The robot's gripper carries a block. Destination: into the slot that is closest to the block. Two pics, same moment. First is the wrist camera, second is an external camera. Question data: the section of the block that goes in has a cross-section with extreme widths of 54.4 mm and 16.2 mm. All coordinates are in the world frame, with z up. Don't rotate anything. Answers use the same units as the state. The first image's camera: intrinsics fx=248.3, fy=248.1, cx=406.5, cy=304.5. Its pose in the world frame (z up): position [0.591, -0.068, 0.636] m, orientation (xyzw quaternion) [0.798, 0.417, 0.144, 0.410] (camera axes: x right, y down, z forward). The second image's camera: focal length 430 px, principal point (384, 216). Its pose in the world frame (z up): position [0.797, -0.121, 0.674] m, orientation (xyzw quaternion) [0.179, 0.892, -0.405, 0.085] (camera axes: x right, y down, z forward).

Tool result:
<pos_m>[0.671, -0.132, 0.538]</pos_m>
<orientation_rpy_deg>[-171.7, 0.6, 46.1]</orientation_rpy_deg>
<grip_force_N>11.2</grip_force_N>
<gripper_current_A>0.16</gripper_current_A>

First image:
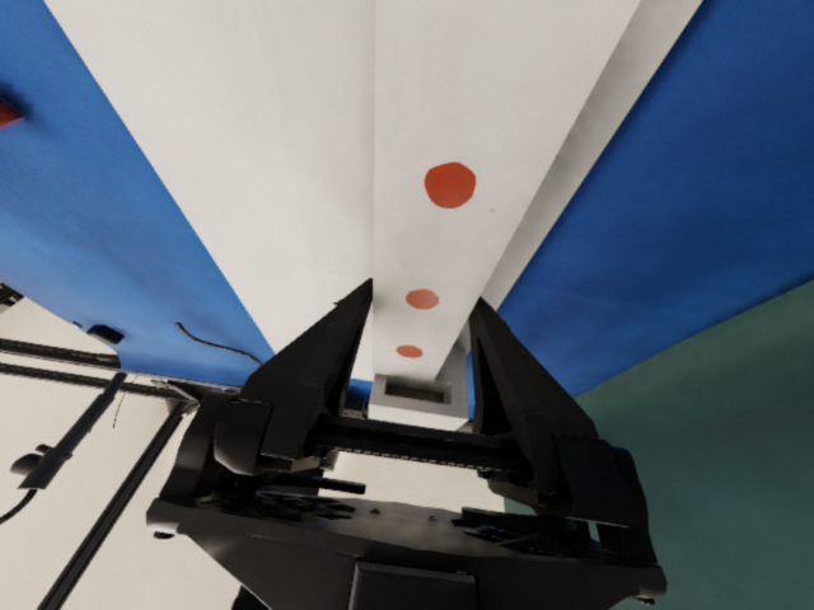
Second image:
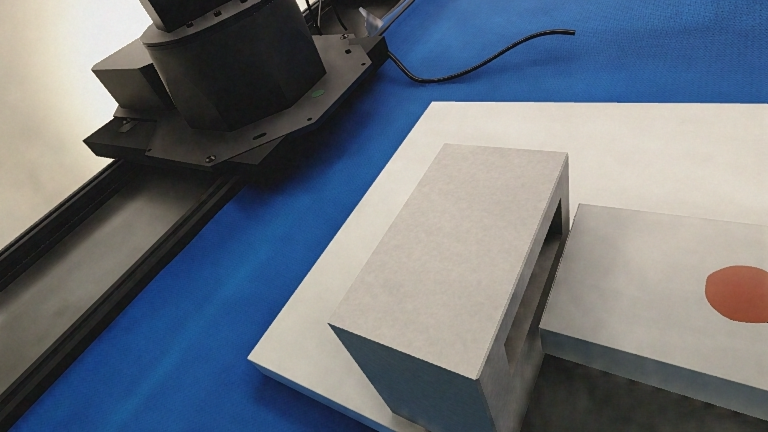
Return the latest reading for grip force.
11.2 N
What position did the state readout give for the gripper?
[0.671, -0.132, 0.538]
